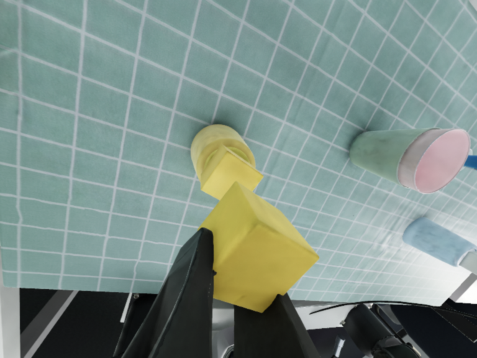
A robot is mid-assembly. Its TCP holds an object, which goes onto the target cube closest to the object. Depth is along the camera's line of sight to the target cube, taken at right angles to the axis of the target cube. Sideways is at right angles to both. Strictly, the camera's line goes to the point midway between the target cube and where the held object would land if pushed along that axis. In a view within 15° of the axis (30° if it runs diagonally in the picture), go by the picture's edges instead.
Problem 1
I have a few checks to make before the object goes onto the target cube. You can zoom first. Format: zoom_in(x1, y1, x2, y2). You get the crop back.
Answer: zoom_in(140, 120, 330, 310)
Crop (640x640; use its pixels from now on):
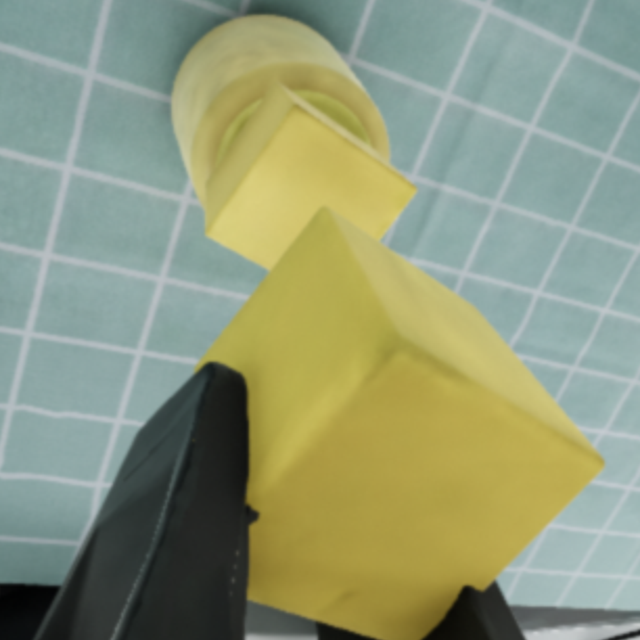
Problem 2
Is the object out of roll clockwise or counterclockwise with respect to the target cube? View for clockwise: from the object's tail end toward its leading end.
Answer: Clockwise
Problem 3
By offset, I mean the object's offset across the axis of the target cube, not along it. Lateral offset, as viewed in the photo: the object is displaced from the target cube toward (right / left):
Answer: Left
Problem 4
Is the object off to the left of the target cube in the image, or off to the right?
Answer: It's off to the left.
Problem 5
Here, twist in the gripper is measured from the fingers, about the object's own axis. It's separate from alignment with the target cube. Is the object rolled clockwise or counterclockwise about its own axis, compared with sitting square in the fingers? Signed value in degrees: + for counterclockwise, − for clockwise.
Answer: -1
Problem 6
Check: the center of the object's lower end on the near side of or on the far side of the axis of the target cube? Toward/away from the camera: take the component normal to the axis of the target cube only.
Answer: Far side
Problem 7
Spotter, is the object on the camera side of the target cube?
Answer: No
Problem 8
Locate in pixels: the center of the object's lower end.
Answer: (340, 336)
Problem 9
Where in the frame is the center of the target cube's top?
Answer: (315, 212)
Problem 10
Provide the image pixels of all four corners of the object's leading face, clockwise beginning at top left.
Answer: (322, 201), (476, 306), (354, 445), (191, 368)
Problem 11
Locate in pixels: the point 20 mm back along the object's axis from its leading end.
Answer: (373, 423)
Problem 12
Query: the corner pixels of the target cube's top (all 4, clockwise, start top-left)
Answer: (295, 101), (421, 189), (332, 306), (202, 236)
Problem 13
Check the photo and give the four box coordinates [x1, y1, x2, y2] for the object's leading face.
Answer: [191, 201, 476, 445]
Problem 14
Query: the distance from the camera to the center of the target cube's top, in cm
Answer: 12.0 cm
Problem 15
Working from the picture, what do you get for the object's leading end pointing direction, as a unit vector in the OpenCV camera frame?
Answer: [-0.21, -0.35, 0.91]
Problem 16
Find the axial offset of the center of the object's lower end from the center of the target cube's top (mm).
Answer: 34.2
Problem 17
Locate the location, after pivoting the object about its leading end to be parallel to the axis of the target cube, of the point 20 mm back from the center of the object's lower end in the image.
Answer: (374, 421)
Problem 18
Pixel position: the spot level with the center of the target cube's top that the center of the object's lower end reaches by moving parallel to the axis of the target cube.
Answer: (305, 249)
